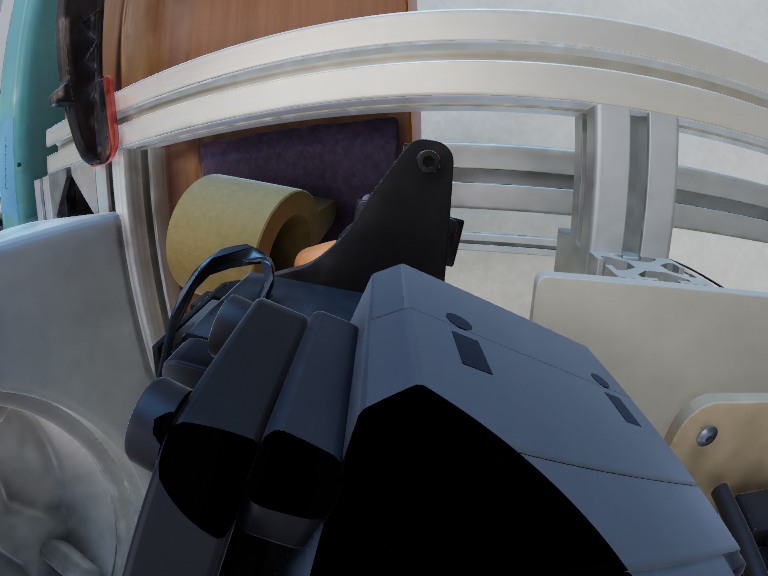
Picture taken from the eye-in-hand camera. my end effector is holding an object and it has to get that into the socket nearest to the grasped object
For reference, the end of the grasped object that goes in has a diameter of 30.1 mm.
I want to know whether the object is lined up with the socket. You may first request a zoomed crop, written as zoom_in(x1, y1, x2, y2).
zoom_in(190, 150, 370, 330)
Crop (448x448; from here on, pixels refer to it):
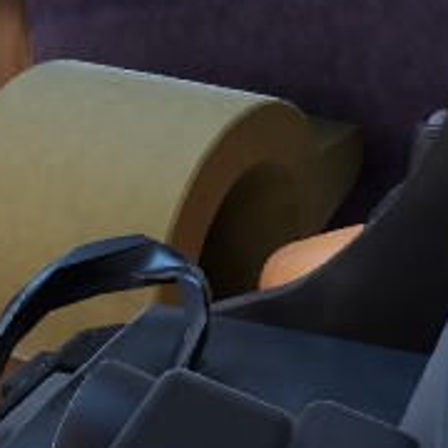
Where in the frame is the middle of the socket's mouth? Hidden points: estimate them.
x=250, y=264
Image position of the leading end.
x=262, y=279
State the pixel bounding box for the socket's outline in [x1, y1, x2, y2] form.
[192, 159, 299, 367]
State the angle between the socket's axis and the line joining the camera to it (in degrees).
64
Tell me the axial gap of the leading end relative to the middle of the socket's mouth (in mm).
4.8
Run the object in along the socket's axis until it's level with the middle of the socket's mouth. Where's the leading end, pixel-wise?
x=237, y=272
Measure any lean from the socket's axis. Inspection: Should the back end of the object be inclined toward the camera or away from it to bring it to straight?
The back end should be inclined 5° toward the camera.
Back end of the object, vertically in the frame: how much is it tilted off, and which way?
6°, up
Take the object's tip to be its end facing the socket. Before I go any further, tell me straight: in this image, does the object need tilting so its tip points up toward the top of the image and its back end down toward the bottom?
Yes
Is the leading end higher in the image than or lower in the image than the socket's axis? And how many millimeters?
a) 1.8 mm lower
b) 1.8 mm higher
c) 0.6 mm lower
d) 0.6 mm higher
a
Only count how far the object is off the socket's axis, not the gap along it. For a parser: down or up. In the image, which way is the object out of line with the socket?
down
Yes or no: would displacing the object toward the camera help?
No
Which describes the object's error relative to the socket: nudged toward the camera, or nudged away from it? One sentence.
It's nudged toward the camera.
